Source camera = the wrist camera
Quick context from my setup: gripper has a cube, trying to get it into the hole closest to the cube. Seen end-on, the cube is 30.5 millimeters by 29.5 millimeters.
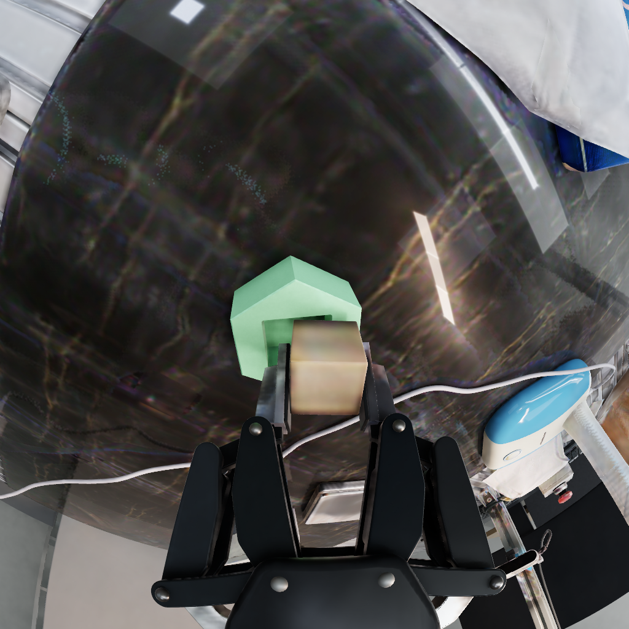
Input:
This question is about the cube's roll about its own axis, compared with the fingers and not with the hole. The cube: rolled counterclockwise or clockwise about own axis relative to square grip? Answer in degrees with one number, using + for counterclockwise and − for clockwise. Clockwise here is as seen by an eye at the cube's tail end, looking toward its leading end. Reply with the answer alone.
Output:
-3.0

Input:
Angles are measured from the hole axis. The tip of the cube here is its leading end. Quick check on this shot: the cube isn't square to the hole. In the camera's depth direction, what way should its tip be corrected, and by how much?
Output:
Toward the camera, 6.9°

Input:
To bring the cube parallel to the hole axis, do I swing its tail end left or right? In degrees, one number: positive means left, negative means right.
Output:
-6.5

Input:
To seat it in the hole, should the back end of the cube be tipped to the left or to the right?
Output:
right

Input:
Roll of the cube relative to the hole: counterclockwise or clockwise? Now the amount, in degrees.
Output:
3.3 deg clockwise

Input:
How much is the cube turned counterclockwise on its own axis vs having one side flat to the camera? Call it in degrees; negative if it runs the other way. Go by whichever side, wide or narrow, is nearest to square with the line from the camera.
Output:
-6.5
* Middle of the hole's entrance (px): [298, 344]
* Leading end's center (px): [323, 345]
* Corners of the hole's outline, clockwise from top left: [261, 320], [332, 314], [330, 364], [268, 371]
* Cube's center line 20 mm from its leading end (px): [325, 370]
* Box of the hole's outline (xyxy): [261, 314, 332, 371]
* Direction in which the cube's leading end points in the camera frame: [-0.01, -0.47, 0.88]
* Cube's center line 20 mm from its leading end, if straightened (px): [331, 373]
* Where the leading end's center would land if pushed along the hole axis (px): [322, 341]
